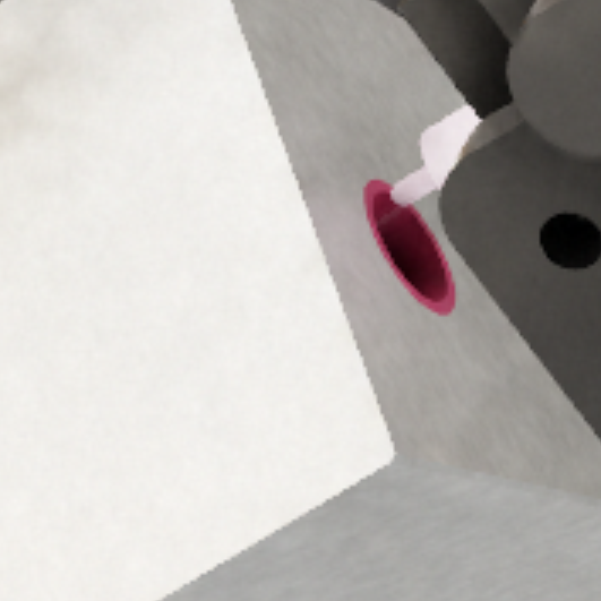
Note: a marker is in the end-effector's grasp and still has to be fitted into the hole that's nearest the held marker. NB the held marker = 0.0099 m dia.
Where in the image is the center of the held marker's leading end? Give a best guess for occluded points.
(394, 199)
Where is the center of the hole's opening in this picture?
(410, 246)
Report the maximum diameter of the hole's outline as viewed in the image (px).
126 px
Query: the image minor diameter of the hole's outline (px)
44 px
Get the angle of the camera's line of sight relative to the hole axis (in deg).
70°
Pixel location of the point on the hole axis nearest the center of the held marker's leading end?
(421, 239)
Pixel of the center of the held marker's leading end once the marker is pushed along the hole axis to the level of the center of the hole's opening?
(383, 205)
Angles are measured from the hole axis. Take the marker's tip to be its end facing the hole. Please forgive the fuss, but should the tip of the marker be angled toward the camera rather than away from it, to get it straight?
Yes
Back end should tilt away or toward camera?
away
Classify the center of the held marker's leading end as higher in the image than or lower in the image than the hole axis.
Higher
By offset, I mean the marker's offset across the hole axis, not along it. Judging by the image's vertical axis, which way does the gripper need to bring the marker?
Down
